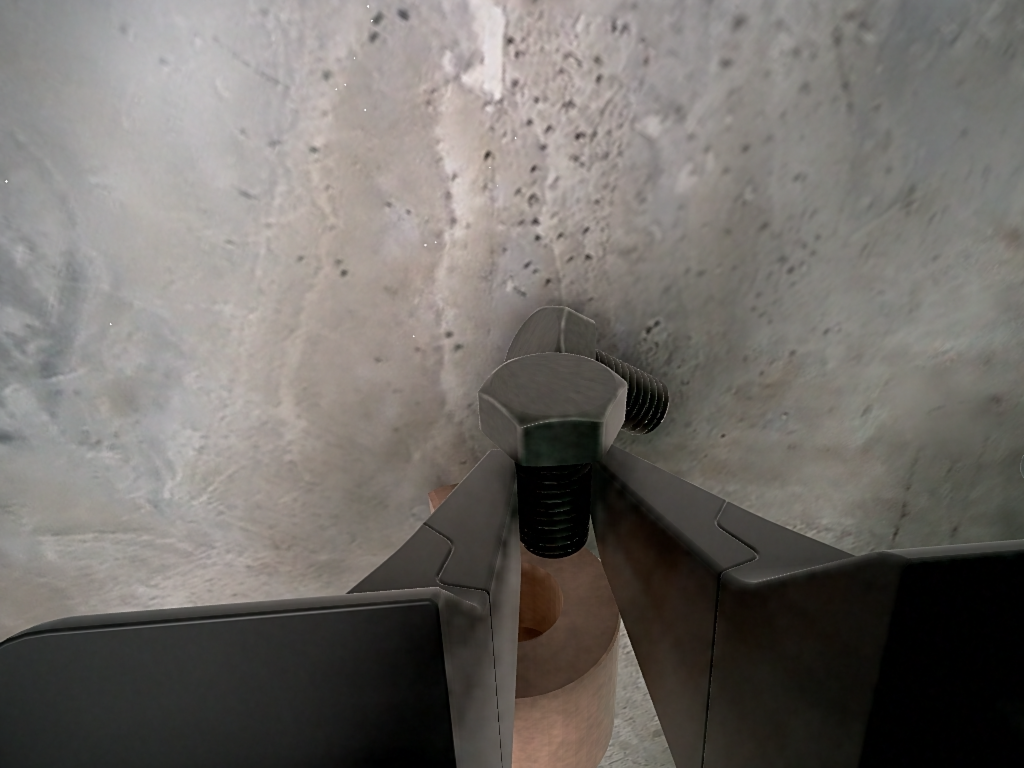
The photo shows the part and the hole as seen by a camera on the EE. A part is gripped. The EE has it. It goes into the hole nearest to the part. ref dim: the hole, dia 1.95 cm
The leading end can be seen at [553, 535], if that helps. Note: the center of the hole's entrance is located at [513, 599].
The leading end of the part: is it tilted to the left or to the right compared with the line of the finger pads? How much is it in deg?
0°
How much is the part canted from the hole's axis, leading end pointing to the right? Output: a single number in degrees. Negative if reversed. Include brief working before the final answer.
Leading end at [553, 535]
30 mm back along its center line: [554, 401]
If it were straight, that would be at [551, 400]
The difference has a component of 2.6 px to the right
At about 6.08 px/mm, that's 2.6 / 6.08 = 0.4 mm
Its tail end leans asin(0.4 / 30) = 1° that way, so its leading end points to the left
Answer: -1
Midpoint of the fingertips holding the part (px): [541, 473]
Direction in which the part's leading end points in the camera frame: [0.03, 0.86, 0.50]
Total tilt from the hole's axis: 1°
